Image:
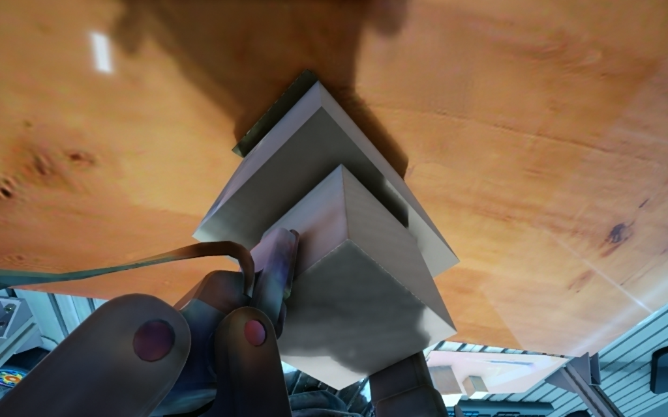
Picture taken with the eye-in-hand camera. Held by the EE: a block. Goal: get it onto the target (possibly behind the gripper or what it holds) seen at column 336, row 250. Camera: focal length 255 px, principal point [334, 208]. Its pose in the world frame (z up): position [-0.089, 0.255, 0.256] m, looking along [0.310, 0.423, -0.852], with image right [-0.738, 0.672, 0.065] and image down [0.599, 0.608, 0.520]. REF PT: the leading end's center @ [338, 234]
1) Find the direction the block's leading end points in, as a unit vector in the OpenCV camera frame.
[-0.01, -0.51, 0.86]

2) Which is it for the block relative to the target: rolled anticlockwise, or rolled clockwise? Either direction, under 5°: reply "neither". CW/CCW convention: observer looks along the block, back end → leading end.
neither

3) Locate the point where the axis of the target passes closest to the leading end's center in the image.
[337, 255]

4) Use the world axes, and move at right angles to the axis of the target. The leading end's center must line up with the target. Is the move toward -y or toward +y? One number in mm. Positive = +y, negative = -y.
+11

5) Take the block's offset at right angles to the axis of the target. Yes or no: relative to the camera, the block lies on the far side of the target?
No

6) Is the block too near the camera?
Yes

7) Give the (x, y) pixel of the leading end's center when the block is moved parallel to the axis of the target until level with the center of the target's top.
[337, 228]

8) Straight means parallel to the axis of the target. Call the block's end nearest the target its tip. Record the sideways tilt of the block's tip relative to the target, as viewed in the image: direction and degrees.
Right, 3.1°

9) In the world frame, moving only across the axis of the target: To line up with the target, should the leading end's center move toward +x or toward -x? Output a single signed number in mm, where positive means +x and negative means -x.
+11

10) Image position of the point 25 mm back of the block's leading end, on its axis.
[339, 266]

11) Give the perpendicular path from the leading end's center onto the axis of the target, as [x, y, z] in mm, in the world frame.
[11.1, 11.1, 0.0]

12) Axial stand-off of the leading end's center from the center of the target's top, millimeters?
5 mm

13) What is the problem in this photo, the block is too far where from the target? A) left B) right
B

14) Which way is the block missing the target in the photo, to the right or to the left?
It's missing it to the right.

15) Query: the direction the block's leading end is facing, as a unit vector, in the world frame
[-0.03, 0.05, -1.00]
